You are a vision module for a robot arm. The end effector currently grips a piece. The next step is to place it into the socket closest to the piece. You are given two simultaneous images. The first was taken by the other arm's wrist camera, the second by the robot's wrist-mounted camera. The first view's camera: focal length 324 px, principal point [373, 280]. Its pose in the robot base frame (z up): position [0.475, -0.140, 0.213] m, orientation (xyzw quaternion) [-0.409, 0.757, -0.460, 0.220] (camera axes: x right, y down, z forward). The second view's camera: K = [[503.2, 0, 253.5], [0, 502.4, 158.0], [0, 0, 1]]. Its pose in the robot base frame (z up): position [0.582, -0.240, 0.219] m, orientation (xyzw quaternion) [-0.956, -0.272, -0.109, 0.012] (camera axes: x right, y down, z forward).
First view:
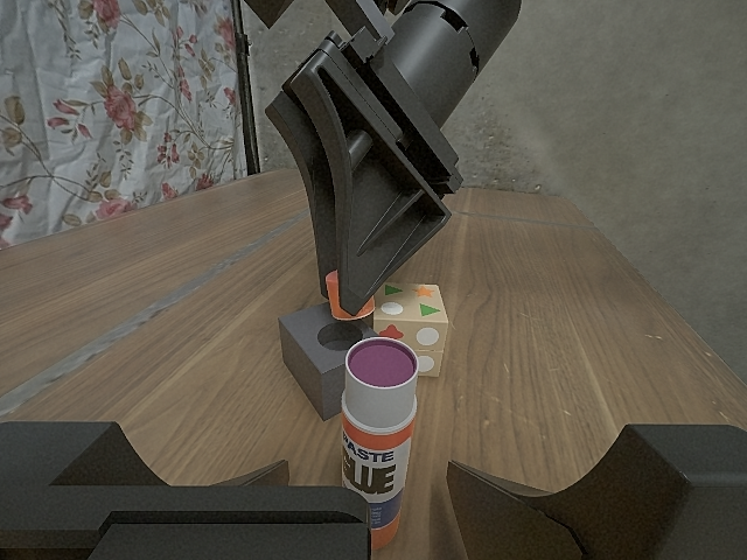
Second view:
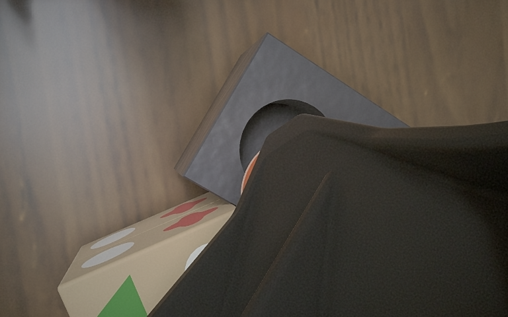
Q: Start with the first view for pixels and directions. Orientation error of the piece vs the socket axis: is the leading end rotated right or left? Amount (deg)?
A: 10° right
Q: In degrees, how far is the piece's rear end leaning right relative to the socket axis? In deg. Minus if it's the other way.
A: -10
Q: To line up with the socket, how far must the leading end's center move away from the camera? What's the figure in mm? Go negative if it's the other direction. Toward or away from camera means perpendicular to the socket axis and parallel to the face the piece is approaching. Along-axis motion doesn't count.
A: -7.0
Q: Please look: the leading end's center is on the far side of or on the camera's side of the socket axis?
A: Far side
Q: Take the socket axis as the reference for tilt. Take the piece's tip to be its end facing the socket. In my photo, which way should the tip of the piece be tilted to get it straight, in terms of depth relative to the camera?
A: Away from the camera
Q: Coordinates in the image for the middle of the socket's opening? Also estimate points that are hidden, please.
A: [340, 335]
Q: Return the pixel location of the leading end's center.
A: [353, 310]
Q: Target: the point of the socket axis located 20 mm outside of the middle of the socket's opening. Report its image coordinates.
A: [340, 309]
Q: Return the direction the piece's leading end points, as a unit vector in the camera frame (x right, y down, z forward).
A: [0.14, 0.94, 0.32]
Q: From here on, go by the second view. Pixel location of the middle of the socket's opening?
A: [289, 150]
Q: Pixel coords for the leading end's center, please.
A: [289, 190]
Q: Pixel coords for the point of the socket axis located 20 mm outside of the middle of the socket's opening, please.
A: [312, 151]
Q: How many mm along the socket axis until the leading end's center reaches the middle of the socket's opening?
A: 14.4 mm
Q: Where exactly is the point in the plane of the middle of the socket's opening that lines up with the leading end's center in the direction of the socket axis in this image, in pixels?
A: [274, 185]
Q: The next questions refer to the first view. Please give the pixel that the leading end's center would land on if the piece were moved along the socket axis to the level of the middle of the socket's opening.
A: [353, 328]
